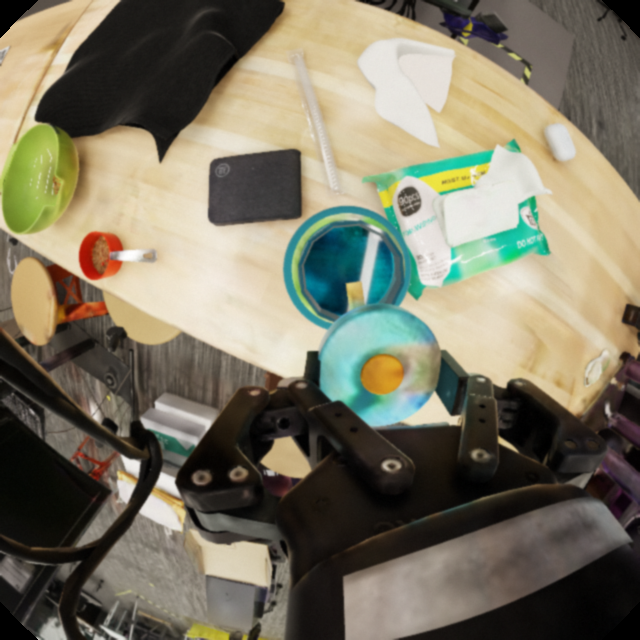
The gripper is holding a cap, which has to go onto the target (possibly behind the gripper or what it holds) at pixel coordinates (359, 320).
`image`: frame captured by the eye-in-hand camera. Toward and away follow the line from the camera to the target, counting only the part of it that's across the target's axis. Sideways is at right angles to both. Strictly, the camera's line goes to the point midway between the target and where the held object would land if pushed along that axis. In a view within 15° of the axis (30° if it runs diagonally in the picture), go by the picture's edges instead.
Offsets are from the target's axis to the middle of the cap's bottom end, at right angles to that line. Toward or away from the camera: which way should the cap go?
Toward the camera

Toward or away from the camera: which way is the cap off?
Away from the camera

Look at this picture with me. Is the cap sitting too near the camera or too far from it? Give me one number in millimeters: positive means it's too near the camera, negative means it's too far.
-25.0 mm
